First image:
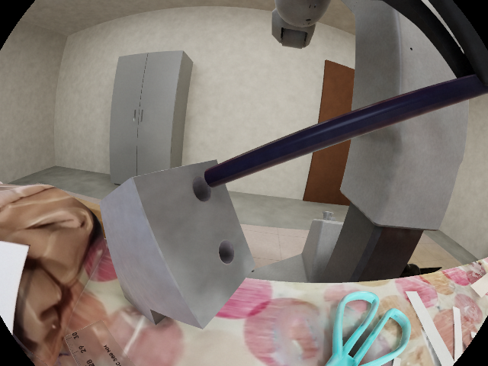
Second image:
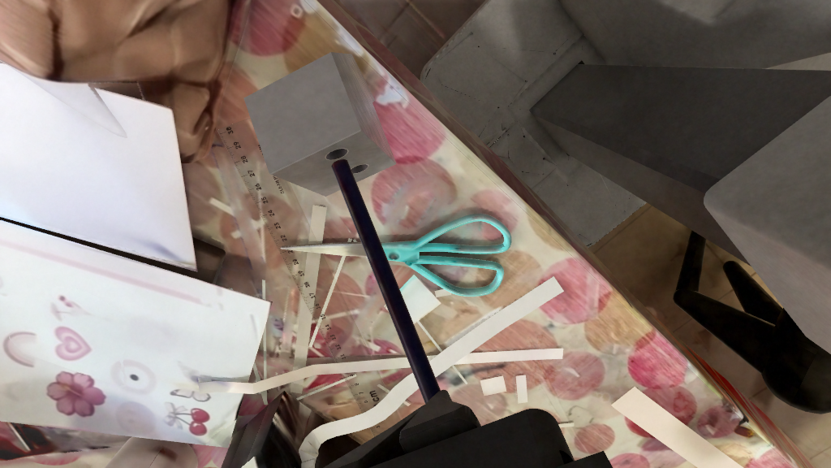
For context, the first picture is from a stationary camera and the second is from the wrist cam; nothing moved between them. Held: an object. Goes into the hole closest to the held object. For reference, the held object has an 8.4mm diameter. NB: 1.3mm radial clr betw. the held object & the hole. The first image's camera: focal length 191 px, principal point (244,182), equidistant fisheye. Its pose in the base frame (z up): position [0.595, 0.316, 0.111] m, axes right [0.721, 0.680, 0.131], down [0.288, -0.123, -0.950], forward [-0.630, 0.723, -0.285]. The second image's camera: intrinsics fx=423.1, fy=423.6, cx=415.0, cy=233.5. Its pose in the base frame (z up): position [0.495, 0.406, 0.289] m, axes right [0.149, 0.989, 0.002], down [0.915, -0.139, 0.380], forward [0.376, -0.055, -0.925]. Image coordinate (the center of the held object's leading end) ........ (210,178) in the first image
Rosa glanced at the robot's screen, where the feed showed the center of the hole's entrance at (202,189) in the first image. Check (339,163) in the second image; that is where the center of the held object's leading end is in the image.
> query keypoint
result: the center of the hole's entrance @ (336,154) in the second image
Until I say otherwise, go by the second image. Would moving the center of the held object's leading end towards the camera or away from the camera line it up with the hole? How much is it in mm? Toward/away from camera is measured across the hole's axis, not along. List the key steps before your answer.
The second image: leading end at (339,163), hole at (336,154)
The first image: leading end at (210,178), hole at (202,189)
Let g be the gap along the axis, d the offset away from the second image's camera, and s the offset to the right in the second image
s ≈ -0.4 mm
In the second image it looks 4.2 mm out along the axis: 0.92 g + 0.39 d = 4.2
In the first image it looks -3.1 mm across the axis (down is positive): 0.96 d + 0.26 s = -3.1
Solving: g = 5.9 mm, d = -3.1 mm
Answer: away, 3.1 mm

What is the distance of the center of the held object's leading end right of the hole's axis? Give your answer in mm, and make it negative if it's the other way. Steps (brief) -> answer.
Leading end at (339,163), hole at (336,154)
Gap along the axis ≈ 5.8 mm
Pushed straight in, it lands at (335,152)
Its miss has a component of 0.9 px left
Scale that way ≈ 2.07 px/mm
Offset = 0.9 / 2.07 = 0.4 mm
Answer: -0.4

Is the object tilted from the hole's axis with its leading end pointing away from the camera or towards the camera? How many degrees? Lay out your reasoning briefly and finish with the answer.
If it were straight, the object would be seen about 68° from end-on
It's seen about 67° from end-on
Its rear end leans 68 - 67 = 1° towards the camera, so its leading end points away from the camera
Answer: away, 1°

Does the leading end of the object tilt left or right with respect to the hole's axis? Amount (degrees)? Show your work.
Leading end at (339,163)
50 mm back along its center line: (377,258)
If it were straight, that would be at (375,259)
The difference has a component of 2.6 px right
At about 2.19 px/mm, that's 2.6 / 2.19 = 1.2 mm
Its rear end leans asin(1.2 / 50) = 1° that way, so its leading end points left
Answer: left, 1°
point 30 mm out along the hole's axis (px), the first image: (263,168)
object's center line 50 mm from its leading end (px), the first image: (331,132)
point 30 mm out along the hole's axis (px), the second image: (357,210)
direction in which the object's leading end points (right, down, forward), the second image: [-0.38, -0.90, 0.18]
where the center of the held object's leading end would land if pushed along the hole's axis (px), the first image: (200,182)
